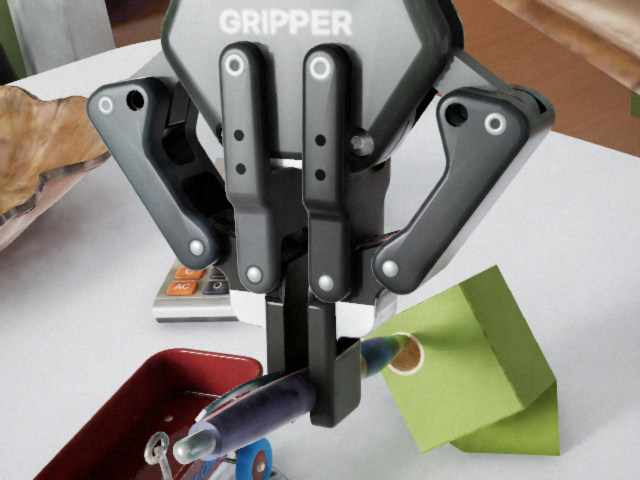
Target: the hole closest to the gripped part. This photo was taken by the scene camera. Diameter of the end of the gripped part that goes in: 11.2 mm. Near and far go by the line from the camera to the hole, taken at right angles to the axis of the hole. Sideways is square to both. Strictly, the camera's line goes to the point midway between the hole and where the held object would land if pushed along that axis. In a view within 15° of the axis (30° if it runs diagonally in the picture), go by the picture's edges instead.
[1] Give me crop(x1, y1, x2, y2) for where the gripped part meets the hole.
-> crop(320, 260, 460, 400)
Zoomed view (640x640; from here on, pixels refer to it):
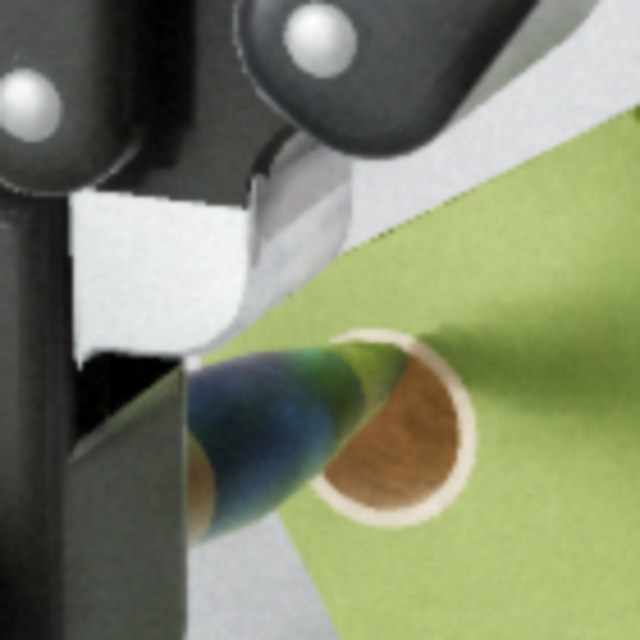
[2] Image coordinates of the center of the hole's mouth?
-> (381, 428)
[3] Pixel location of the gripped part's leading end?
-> (393, 358)
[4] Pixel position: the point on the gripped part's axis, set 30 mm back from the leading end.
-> (232, 441)
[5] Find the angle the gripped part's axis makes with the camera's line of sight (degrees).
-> 25°
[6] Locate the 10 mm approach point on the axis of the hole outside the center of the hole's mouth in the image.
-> (330, 458)
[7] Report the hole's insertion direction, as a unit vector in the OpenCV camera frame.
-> [0.44, -0.13, 0.89]
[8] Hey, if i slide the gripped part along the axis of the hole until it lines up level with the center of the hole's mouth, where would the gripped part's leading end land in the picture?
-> (404, 352)
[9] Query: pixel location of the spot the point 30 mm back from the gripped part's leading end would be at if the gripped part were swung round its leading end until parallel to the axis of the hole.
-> (234, 448)
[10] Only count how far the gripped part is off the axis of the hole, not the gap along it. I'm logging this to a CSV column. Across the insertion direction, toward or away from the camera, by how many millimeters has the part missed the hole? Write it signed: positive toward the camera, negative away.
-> 4.8
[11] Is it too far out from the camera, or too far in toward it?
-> Too far in toward the camera, 4.8 mm.
